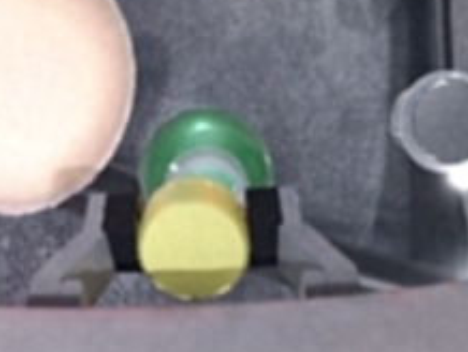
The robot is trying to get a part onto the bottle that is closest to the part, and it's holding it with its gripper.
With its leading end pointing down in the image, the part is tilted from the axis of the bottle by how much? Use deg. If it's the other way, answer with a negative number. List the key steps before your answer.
Leading end at [195, 227]
10 mm back along its center line: [193, 239]
If it were straight, that would be at [194, 234]
The difference has a component of 5.3 px down in the image
At about 3.49 px/mm, that's 5.3 / 3.49 = 1.5 mm
Its tail end leans asin(1.5 / 10) = 9° that way, so its leading end points up in the image
Final answer: -9
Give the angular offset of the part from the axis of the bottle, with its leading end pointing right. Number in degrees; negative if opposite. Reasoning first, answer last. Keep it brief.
Leading end at [195, 227]
10 mm back along its center line: [193, 239]
If it were straight, that would be at [194, 234]
The difference has a component of 0.6 px left
At about 3.58 px/mm, that's 0.6 / 3.58 = 0.2 mm
Its tail end leans asin(0.2 / 10) = 1° that way, so its leading end points right
Final answer: 1
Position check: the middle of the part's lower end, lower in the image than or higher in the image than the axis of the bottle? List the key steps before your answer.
Leading end at [195, 227], bottle at [206, 195]
Gap along the axis ≈ 37.1 mm
Pushed straight on, it lands at [196, 207]
Its miss has a component of 12.0 px down in the image
Scale that way ≈ 2.77 px/mm
Offset = 12.0 / 2.77 = 4.3 mm
Final answer: lower
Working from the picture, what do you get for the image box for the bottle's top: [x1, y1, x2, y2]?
[170, 159, 242, 230]
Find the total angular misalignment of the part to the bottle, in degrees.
9°
